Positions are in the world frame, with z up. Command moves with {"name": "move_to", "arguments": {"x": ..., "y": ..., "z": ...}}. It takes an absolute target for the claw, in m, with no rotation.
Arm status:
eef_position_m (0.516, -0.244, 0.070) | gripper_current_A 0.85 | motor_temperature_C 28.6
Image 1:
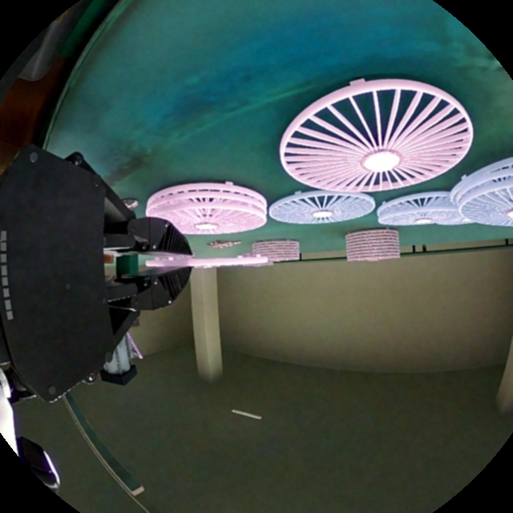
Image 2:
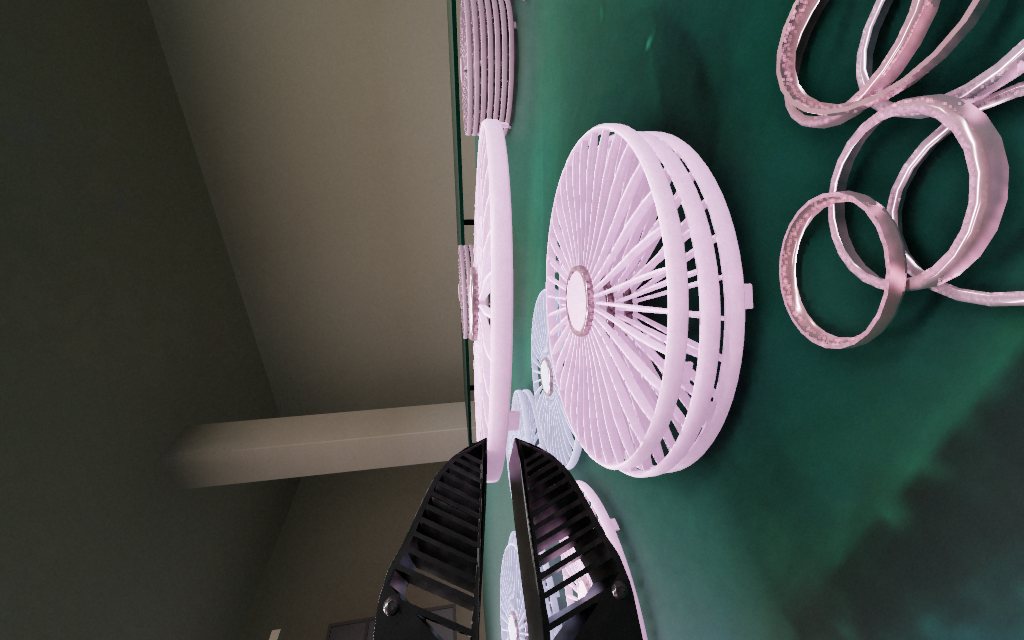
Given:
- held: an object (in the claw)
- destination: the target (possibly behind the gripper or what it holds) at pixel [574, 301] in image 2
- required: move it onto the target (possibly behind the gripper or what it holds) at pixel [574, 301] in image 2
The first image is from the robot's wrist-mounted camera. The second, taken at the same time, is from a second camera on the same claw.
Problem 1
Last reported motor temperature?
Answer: 28.6 C
